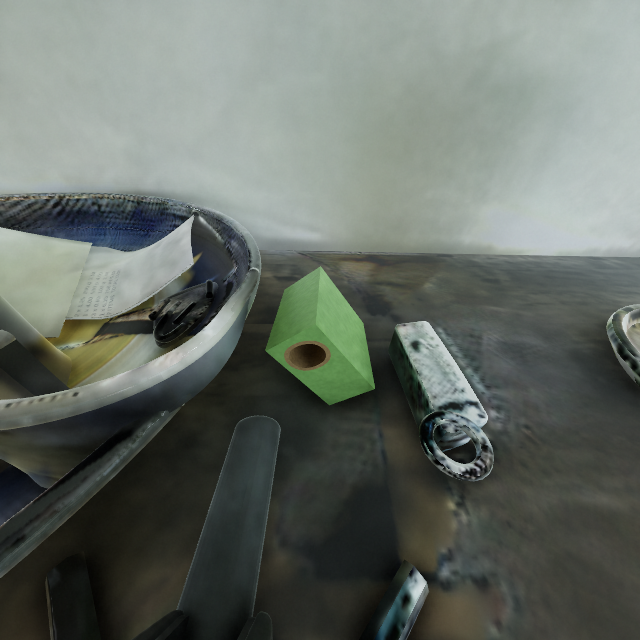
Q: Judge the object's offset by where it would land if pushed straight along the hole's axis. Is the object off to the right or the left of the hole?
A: It's off to the left.
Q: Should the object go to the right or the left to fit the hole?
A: It should go to the right.
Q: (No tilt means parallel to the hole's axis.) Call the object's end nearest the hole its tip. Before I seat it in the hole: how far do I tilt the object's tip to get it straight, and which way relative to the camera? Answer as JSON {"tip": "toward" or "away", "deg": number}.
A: {"tip": "away", "deg": 2}
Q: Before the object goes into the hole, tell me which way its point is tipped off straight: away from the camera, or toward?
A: Toward
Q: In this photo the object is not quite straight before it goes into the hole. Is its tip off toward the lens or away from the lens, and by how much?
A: Toward the lens, 2°
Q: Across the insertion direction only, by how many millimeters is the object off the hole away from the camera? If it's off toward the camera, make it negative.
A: -3.3 mm
